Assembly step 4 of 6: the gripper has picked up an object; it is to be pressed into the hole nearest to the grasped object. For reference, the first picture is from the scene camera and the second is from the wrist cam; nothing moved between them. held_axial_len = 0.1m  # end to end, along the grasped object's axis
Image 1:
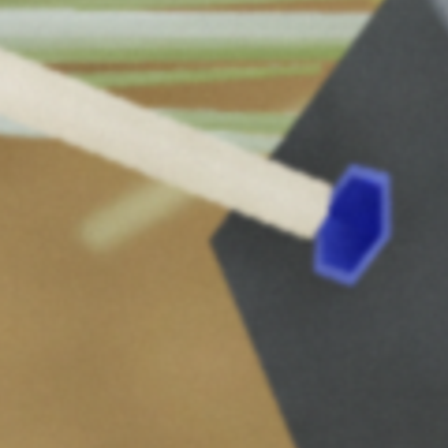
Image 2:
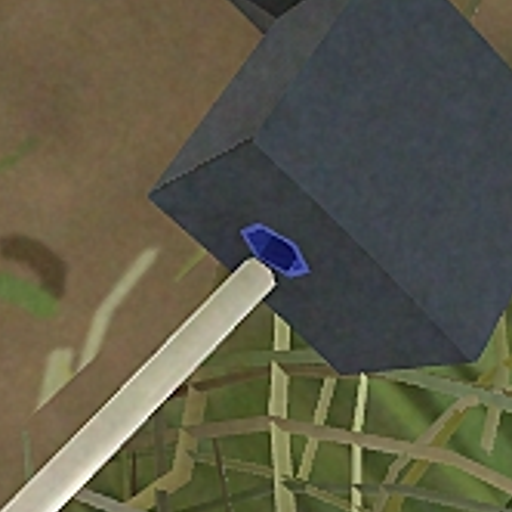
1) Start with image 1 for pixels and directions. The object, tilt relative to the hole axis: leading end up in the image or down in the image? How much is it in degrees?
0 degrees
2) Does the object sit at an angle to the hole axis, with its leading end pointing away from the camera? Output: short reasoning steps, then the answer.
Leading end at [314, 210]
20 mm back along its center line: [75, 112]
If it were straight, that would be at [90, 120]
The difference has a component of 20.2 px away from the camera
At about 6.26 px/mm, that's 20.2 / 6.26 = 3.2 mm
Its tail end leans asin(3.2 / 20) = 9° that way, so its leading end points towards the camera
So: no
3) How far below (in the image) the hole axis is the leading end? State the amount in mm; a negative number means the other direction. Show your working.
Leading end at [314, 210], hole at [351, 223]
Gap along the axis ≈ 3.5 mm
Pushed straight in, it lands at [351, 225]
Its miss has a component of 1.6 px down in the image
Scale that way ≈ 13.37 px/mm
Offset = 1.6 / 13.37 = 0.1 mm
So: 0.1
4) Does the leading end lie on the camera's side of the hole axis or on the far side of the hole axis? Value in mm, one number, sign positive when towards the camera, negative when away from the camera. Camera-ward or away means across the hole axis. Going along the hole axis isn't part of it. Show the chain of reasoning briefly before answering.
Image 1: leading end at [314, 210], hole at [351, 223]
Image 2: leading end at [261, 271], hole at [274, 250]
Let g be the gap along the axis, d the offset away from image 1's camera, and s the offset downward in image 1
s ≈ 0.1 mm
In image 1 it looks 2.9 mm out along the axis: 0.83 g + 0.56 d = 2.9
In image 2 it looks 0.0 mm across the axis (right is positive): -0.99 d + 0.12 s = 0.0
Solving: g = 3.5 mm, d = 0.0 mm
So: 0.0
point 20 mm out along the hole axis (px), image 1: [132, 135]
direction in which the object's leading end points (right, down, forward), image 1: [0.88, 0.37, 0.30]
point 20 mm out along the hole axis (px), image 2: [191, 375]
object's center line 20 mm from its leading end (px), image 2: [154, 381]
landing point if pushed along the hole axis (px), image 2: [274, 251]
